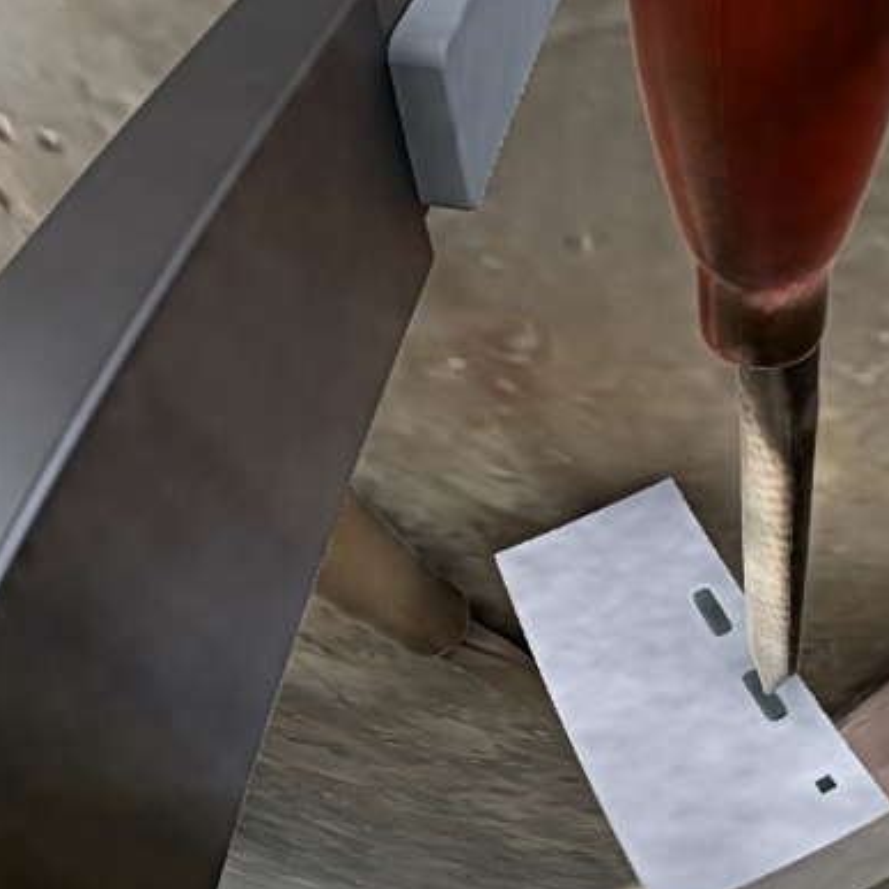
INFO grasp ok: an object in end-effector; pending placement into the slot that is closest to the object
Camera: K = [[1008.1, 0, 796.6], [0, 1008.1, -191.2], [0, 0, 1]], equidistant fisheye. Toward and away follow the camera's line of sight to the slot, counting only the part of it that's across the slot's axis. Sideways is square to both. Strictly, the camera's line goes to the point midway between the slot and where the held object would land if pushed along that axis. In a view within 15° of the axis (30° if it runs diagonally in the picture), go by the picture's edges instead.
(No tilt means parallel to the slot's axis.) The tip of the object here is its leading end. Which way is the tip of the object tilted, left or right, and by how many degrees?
Left, 15 degrees

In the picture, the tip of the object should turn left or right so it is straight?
right

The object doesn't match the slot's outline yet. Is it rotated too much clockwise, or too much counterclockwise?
It's rotated too much counterclockwise.

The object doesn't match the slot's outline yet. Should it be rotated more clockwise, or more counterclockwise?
It should be rotated more clockwise.

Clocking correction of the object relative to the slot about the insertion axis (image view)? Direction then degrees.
CW 12 deg

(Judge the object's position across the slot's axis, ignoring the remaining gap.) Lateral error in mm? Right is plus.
1.4 mm

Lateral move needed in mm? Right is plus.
-1.4 mm

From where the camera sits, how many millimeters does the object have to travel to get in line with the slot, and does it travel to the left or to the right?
1.4 mm, to the left
